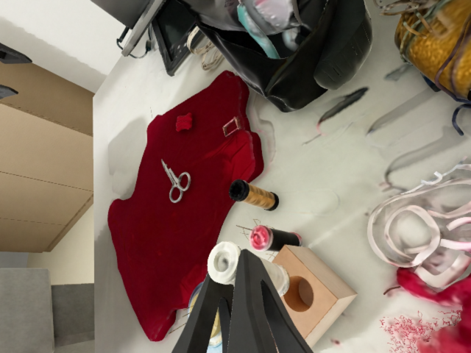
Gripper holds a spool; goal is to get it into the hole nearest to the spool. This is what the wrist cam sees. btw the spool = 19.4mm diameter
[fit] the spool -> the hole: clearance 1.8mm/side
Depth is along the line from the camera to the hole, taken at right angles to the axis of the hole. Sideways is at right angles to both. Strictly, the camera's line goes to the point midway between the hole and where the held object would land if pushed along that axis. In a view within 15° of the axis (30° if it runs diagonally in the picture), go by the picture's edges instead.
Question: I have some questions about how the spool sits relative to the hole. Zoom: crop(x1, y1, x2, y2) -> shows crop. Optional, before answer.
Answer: crop(170, 200, 320, 350)
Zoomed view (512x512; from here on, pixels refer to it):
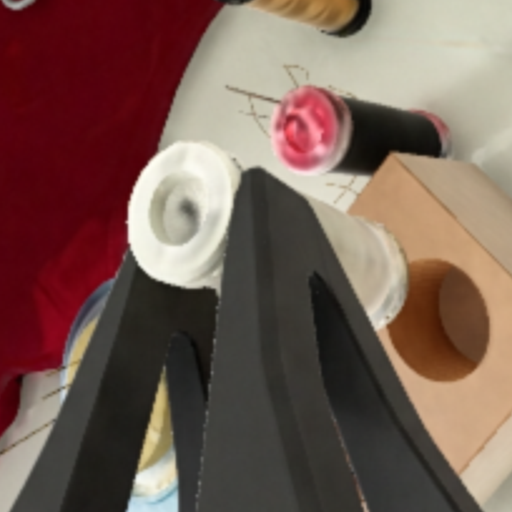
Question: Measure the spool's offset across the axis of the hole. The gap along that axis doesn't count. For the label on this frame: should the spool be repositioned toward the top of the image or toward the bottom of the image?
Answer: Bottom
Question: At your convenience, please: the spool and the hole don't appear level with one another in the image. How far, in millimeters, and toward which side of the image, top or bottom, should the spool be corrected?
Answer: Toward the bottom, 9.0 mm
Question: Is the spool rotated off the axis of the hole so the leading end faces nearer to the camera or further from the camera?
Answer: further
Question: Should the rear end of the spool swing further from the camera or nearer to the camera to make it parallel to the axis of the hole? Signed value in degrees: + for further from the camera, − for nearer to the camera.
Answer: 6
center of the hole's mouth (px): (435, 318)
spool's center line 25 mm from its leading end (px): (294, 250)
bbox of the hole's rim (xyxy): [384, 257, 490, 382]
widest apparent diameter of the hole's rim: 128 px
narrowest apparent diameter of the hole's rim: 101 px
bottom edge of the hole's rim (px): (447, 382)
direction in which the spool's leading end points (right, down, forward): [0.56, 0.46, 0.69]
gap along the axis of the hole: 0.0252 m
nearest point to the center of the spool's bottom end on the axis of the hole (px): (372, 329)
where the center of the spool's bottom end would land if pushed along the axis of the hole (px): (424, 270)
